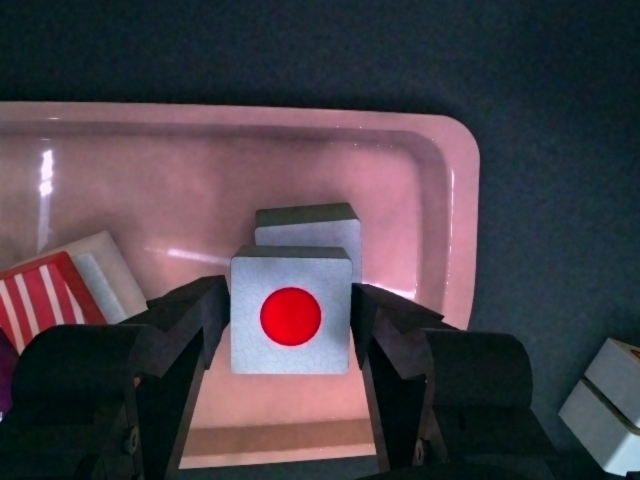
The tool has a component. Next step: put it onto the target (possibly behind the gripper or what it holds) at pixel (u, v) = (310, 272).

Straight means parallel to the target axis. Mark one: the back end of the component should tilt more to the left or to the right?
right
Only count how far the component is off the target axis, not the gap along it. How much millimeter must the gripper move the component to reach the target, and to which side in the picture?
8.2 mm to the right
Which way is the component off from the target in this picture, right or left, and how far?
Left, 8.2 mm
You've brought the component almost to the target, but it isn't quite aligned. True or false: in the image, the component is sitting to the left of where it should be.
True
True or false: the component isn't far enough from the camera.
False
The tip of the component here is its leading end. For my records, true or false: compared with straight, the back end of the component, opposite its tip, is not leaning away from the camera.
True
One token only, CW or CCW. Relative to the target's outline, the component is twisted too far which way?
CW
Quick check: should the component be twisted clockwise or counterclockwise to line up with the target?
counterclockwise
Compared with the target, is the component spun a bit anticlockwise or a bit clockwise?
clockwise
